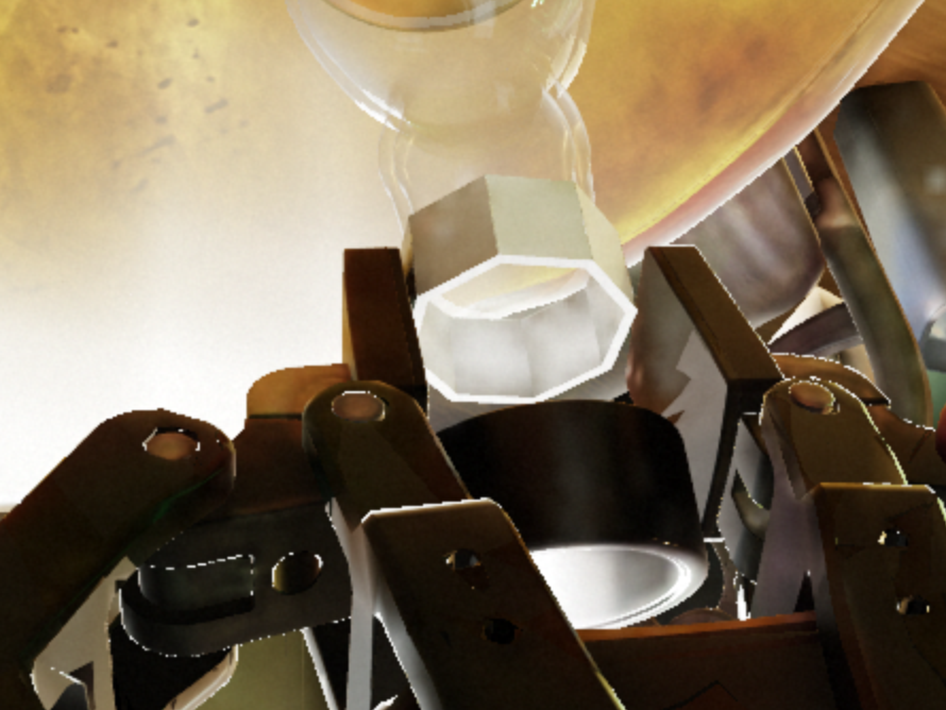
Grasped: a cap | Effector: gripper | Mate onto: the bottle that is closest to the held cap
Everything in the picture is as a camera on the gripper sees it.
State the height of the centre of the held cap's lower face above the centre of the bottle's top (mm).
17 mm

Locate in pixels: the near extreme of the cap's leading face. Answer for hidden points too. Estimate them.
[527, 398]

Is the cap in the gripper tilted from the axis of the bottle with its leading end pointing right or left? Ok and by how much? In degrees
right, 1°

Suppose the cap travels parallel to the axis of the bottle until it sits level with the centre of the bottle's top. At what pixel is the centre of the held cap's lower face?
[521, 351]

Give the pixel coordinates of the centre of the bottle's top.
[519, 334]

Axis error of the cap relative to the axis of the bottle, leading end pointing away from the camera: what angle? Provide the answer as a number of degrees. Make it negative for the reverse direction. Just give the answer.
-9

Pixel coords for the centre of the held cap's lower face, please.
[539, 464]

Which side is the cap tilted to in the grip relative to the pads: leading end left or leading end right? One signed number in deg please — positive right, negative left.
-1

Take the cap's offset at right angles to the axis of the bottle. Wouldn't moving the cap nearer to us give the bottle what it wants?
Yes

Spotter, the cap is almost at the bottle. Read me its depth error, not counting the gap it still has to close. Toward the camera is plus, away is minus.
-4 mm
